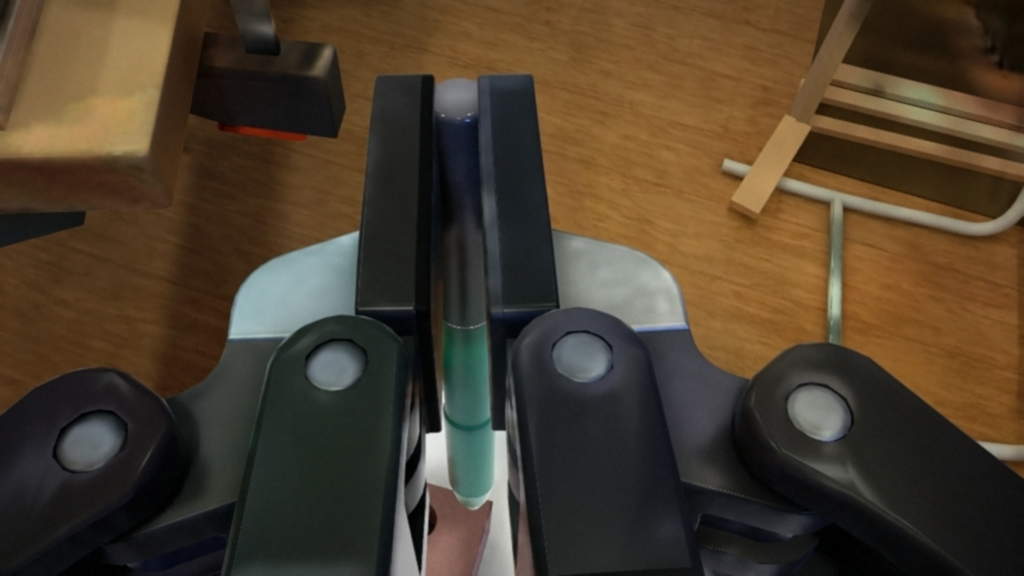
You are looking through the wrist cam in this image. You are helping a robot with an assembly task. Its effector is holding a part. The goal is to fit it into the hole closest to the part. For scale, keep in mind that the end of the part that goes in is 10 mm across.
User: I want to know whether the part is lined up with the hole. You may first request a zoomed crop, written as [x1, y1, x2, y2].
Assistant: [330, 336, 570, 576]
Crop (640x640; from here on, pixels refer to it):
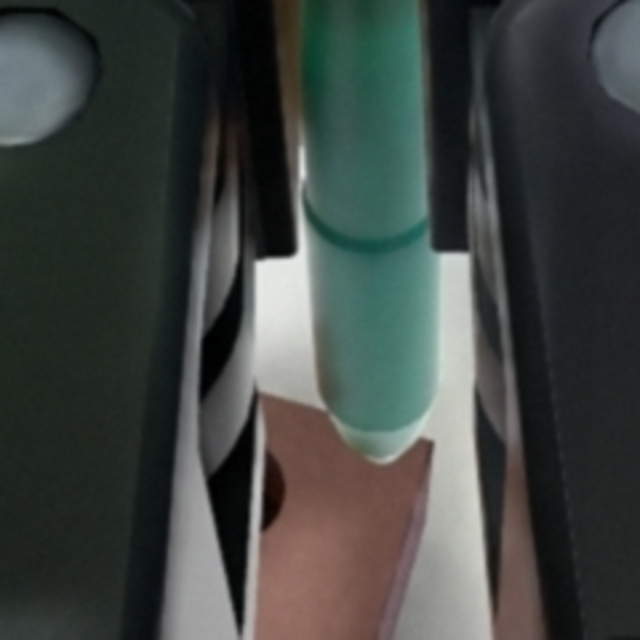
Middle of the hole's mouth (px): [231, 490]
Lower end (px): [381, 447]
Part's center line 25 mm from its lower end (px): [376, 306]
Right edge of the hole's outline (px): [285, 486]
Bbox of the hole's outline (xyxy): [177, 438, 284, 543]
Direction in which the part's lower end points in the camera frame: [-0.02, 0.62, 0.78]
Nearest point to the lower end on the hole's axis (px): [213, 358]
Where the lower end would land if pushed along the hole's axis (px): [375, 567]
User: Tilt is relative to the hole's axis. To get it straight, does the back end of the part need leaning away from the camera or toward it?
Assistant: Toward the camera
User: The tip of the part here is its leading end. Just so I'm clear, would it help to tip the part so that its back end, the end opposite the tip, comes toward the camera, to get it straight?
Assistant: Yes
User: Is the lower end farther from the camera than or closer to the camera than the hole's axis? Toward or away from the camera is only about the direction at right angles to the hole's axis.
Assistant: Closer
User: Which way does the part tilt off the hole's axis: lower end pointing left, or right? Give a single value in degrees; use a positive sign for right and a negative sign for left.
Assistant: 1
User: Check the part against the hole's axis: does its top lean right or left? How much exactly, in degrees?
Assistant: 1 degree left
